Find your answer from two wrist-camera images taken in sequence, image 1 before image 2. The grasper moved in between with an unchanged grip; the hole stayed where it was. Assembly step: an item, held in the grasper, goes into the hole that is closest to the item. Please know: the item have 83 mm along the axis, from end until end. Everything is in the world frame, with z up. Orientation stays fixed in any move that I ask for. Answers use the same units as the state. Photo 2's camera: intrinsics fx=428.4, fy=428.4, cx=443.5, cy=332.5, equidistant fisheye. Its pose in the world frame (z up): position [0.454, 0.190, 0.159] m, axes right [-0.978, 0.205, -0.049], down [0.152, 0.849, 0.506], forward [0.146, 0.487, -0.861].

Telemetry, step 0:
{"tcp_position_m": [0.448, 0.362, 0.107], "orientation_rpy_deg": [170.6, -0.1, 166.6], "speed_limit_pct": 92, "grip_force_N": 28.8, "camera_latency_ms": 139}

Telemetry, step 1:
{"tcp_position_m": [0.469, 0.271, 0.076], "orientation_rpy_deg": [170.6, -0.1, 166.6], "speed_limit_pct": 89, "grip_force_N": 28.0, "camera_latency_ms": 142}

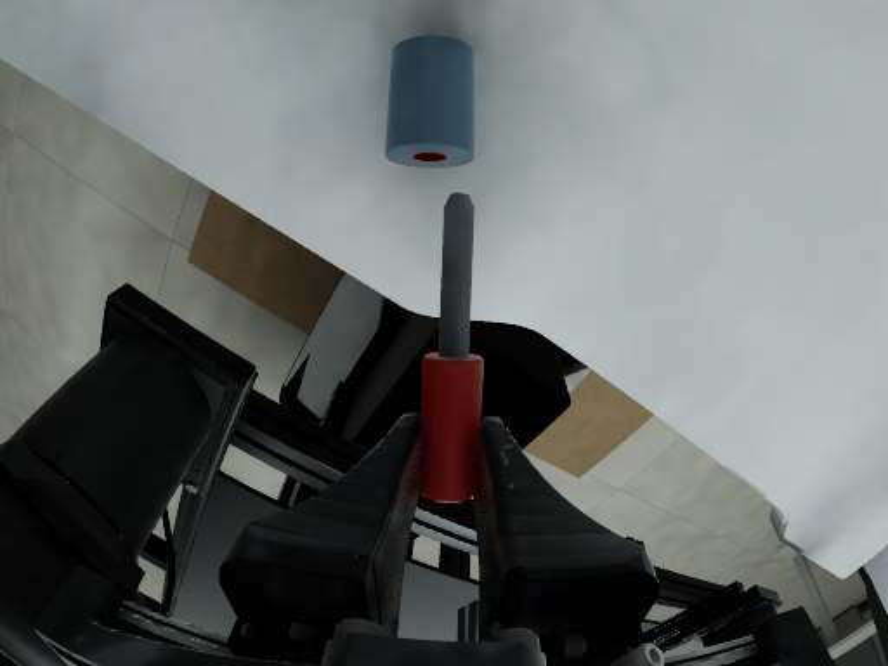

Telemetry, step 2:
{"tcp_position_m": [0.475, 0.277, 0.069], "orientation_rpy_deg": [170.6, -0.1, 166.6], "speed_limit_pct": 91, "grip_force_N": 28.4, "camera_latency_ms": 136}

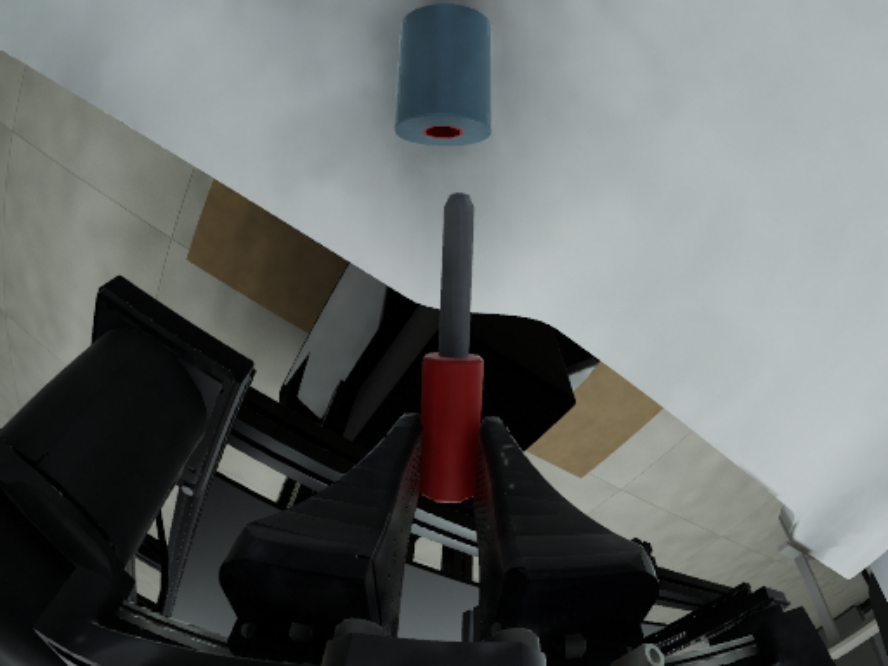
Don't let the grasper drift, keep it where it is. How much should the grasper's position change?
[0.000, 0.000, 0.000]
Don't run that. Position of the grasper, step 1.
[0.469, 0.271, 0.076]
